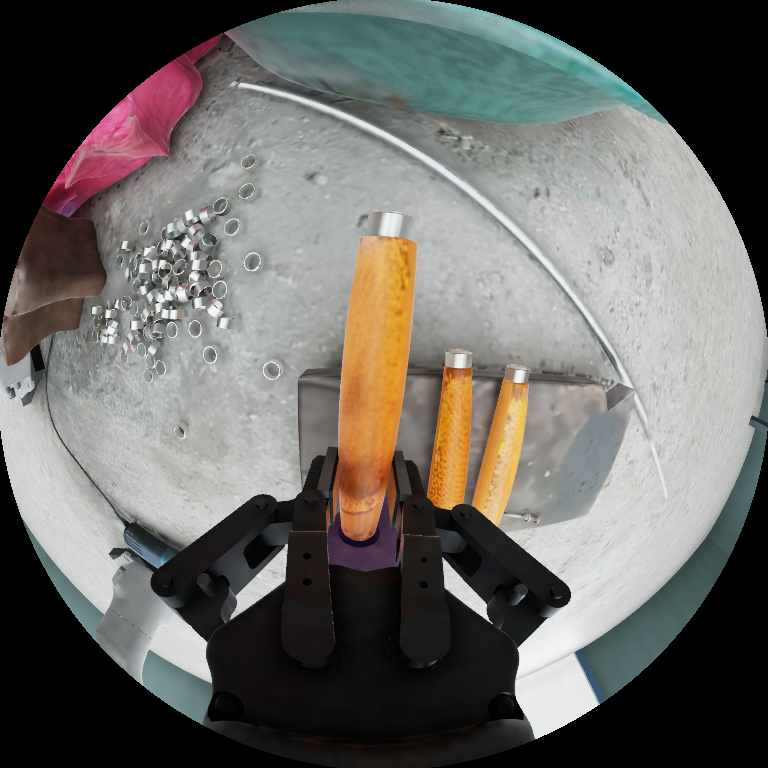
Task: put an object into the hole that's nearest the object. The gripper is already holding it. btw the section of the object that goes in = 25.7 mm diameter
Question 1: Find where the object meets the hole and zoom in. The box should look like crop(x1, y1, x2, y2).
crop(230, 350, 420, 540)
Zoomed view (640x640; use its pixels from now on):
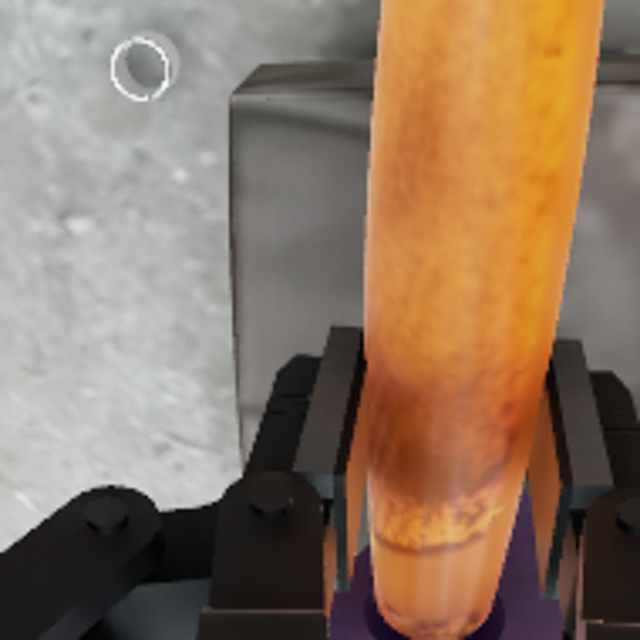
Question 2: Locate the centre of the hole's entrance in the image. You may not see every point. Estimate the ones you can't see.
(434, 612)
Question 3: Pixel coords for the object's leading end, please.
(433, 599)
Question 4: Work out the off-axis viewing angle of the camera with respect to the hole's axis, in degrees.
42 degrees
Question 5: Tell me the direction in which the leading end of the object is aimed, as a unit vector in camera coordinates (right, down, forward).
[-0.11, 0.91, 0.41]
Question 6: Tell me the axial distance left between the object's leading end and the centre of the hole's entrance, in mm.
2 mm
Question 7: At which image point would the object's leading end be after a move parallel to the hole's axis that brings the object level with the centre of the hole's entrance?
(433, 605)
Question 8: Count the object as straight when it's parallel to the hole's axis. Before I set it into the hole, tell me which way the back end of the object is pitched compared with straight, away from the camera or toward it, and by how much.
Toward the camera by 9°
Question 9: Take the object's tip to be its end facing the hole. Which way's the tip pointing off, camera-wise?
Away from the camera.
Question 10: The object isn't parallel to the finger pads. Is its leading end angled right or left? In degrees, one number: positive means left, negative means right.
1
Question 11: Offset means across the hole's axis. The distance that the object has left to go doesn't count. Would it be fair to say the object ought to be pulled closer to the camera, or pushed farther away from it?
pulled
